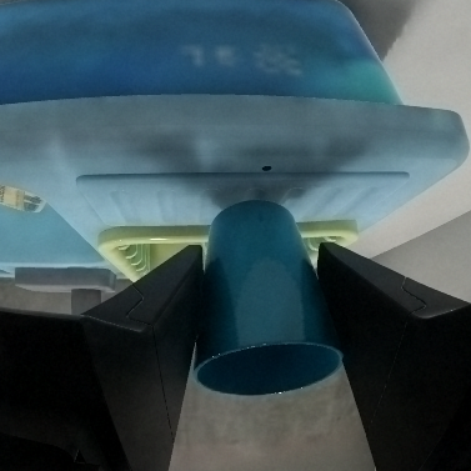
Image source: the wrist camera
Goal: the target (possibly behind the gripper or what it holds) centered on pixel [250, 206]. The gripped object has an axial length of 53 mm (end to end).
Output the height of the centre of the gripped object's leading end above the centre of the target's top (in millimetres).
11.8

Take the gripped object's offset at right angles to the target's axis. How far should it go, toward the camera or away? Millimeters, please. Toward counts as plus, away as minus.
-9.0 mm

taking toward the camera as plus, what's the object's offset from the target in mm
+9.0 mm

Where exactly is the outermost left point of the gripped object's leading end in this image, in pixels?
(209, 235)

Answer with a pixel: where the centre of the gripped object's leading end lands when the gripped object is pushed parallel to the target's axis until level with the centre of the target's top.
(249, 199)

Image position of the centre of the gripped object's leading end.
(252, 230)

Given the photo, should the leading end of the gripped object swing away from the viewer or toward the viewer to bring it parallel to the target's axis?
toward

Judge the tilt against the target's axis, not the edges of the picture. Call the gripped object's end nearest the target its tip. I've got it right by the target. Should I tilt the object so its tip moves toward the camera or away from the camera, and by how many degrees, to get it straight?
Tip toward the camera, 28°

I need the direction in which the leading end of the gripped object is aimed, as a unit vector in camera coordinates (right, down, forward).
[-0.03, -0.66, 0.75]

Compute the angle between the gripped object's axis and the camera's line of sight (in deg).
48

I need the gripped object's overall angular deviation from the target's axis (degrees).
28
